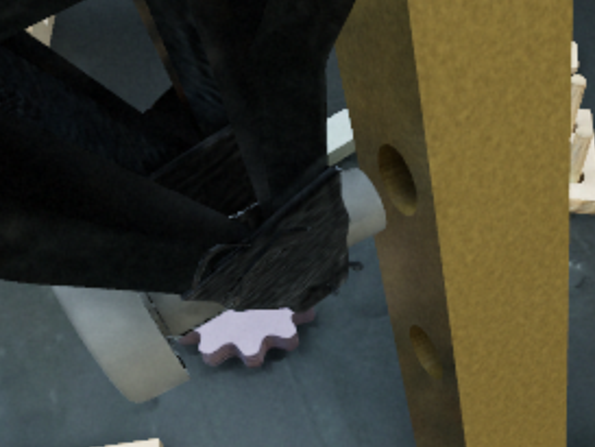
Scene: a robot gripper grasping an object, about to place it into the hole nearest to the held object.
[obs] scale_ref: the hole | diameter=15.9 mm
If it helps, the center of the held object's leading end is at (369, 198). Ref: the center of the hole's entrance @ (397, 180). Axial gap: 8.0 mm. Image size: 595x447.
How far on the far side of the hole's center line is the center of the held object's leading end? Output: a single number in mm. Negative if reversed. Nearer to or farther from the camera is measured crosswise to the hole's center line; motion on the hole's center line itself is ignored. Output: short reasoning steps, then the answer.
Leading end at (369, 198), hole at (397, 180)
Gap along the axis ≈ 8.0 mm
Pushed straight in, it lands at (402, 186)
Its miss has a component of 2.8 px nearer to the camera
Scale that way ≈ 1.88 px/mm
Offset = 2.8 / 1.88 = 1.5 mm
So: -1.5
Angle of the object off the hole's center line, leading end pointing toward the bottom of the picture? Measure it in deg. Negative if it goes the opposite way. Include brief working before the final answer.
Leading end at (369, 198)
50 mm back along its center line: (120, 311)
If it were straight, that would be at (111, 296)
The difference has a component of 17.4 px toward the bottom of the picture
At about 5.94 px/mm, that's 17.4 / 5.94 = 2.9 mm
Its rear end leans asin(2.9 / 50) = 3° that way, so its leading end points toward the top of the picture
So: -3
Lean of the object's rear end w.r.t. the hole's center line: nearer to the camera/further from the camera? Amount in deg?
2° further
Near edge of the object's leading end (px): (379, 195)
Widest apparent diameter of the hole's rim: 76 px
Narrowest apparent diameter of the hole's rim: 30 px
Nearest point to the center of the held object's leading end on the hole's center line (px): (363, 192)
